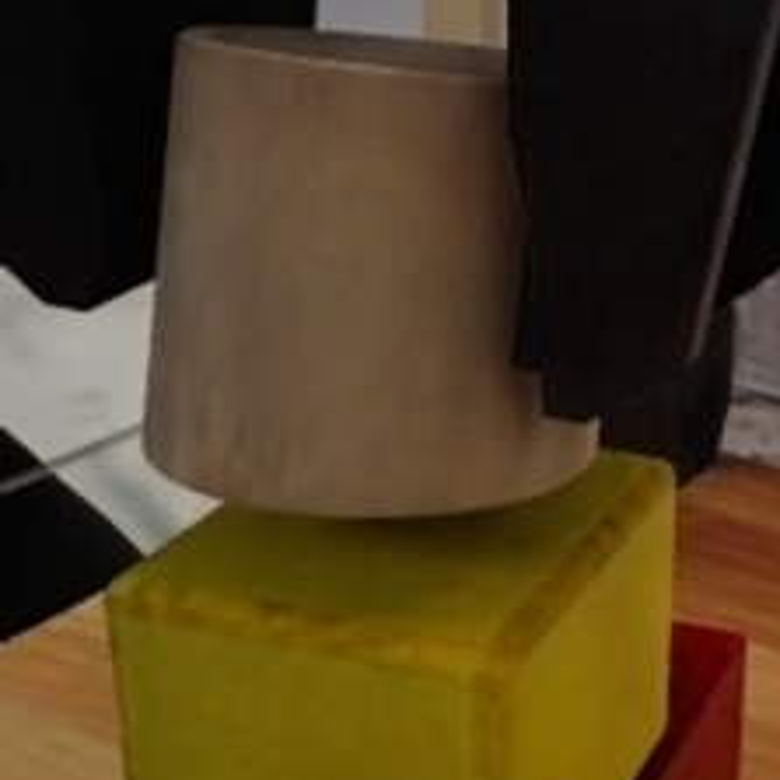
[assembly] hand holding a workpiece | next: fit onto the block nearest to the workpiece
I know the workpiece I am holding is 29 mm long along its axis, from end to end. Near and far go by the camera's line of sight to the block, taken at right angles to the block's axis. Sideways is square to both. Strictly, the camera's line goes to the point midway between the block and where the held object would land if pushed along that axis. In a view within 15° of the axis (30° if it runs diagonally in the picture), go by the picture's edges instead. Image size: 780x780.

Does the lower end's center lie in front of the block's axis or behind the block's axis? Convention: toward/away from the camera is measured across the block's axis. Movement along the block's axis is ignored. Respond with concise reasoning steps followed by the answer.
Lower end at [383, 445], block at [418, 508]
Gap along the axis ≈ 6.9 mm
Pushed straight on, it lands at [388, 526]
Its miss has a component of 13.5 px toward the viewer
Scale that way ≈ 7.11 px/mm
Offset = 13.5 / 7.11 = 1.9 mm
Final answer: In front

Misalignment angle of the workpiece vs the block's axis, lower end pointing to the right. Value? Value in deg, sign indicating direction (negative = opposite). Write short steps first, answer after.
Lower end at [383, 445]
20 mm back along its center line: [412, 177]
If it were straight, that would be at [368, 188]
The difference has a component of 45.0 px to the right
At about 16.17 px/mm, that's 45.0 / 16.17 = 2.8 mm
Its rear end leans asin(2.8 / 20) = 8° that way, so its lower end points to the left
Final answer: -8

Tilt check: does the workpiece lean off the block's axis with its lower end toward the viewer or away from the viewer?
Toward
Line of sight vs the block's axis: 58°
